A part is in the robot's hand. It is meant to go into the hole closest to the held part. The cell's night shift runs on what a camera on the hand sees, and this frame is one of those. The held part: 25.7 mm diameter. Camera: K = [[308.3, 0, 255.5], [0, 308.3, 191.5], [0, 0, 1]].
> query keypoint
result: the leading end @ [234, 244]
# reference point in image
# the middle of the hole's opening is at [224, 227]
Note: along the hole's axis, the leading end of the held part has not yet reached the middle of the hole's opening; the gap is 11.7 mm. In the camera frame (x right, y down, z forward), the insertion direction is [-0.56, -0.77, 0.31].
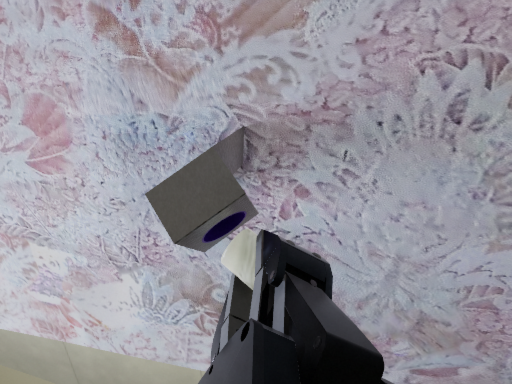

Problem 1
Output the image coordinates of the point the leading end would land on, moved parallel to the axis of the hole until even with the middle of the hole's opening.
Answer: [223, 228]
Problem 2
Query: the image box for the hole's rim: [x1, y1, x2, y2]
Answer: [203, 212, 244, 241]
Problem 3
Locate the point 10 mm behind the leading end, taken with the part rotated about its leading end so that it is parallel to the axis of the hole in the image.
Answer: [243, 258]
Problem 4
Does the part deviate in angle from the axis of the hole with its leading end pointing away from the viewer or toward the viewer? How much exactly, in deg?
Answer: away, 1°
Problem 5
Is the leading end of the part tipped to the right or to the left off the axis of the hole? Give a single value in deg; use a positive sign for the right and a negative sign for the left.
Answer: -16
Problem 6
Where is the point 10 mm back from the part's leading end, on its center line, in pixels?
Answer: [247, 255]
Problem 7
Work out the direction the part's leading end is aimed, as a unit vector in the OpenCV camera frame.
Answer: [-0.77, -0.58, 0.27]
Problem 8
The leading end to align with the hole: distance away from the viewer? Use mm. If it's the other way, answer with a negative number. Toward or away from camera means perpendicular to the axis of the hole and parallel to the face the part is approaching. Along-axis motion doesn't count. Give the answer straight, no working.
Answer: -1.6
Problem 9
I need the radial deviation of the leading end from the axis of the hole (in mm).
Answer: 1.8 mm
